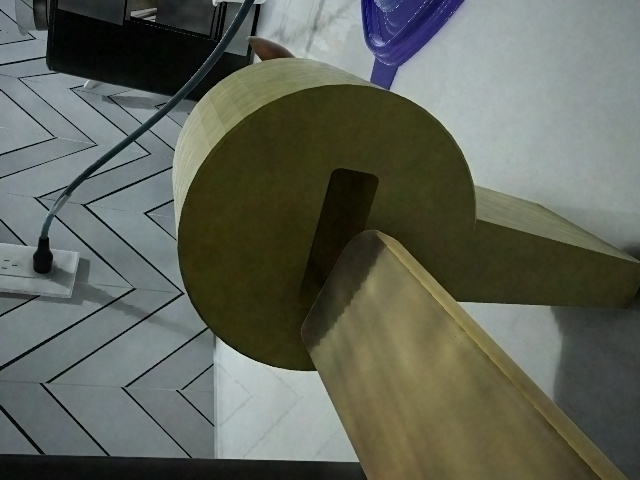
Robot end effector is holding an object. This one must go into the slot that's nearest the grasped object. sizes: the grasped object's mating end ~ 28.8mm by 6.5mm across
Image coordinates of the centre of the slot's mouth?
[336, 243]
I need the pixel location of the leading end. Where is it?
[340, 276]
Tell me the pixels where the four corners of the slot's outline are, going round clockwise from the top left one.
[333, 166], [380, 175], [339, 311], [295, 306]
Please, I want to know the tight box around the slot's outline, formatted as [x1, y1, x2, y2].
[295, 166, 380, 311]
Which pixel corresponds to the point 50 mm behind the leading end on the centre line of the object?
[434, 425]
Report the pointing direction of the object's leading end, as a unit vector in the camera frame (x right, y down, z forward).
[-0.22, -0.35, 0.91]
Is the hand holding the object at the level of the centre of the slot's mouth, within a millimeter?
no
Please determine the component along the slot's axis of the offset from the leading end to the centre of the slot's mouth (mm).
4.2 mm
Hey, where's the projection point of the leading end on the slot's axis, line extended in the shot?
[342, 251]
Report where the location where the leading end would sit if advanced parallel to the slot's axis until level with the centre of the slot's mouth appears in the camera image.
[335, 268]
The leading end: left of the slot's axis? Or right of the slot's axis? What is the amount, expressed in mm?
left, 0.2 mm
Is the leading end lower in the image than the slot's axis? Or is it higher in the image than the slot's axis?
lower
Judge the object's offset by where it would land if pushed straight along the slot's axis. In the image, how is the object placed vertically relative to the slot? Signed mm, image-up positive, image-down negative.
-6.1 mm
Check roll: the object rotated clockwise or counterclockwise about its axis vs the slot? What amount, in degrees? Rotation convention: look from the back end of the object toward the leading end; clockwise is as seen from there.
clockwise, 16°
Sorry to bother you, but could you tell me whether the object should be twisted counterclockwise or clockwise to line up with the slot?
Counterclockwise
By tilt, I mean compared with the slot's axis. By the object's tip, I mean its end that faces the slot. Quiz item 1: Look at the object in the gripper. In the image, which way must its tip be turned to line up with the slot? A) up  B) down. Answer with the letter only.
A
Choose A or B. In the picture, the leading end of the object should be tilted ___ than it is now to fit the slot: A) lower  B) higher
B
